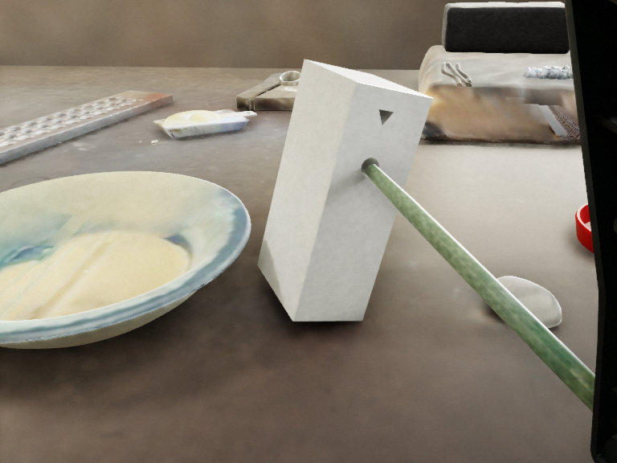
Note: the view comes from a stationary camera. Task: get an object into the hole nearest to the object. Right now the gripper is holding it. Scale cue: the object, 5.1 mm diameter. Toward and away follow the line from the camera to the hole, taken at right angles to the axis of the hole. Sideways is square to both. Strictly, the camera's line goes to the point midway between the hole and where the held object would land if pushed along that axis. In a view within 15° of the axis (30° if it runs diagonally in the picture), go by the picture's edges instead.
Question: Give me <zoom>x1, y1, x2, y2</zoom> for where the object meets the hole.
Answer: <zoom>320, 130, 420, 230</zoom>
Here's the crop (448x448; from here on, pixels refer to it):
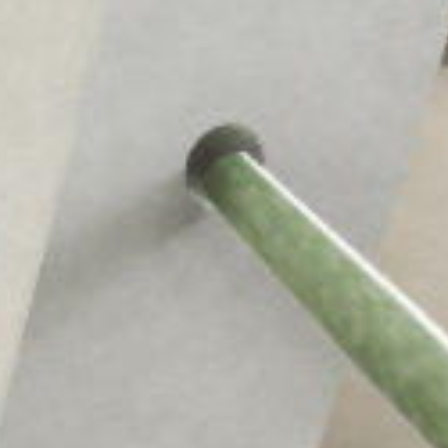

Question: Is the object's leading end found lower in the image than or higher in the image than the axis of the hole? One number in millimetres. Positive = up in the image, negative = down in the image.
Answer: -0.4

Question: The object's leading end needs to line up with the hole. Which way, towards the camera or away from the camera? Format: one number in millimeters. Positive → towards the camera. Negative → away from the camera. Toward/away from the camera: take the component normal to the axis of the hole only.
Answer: 0.0

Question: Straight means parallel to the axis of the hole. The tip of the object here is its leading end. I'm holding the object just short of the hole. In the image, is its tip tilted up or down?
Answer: Up

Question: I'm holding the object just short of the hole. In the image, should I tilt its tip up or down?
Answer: Down

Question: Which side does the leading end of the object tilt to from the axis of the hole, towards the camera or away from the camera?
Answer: Towards
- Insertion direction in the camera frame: [-0.37, -0.42, 0.83]
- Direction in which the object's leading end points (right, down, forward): [-0.39, -0.55, 0.74]

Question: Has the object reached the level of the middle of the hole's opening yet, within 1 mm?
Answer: Yes
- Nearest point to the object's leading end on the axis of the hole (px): (226, 168)
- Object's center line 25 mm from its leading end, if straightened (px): (424, 313)
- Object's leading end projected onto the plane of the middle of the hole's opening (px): (220, 171)
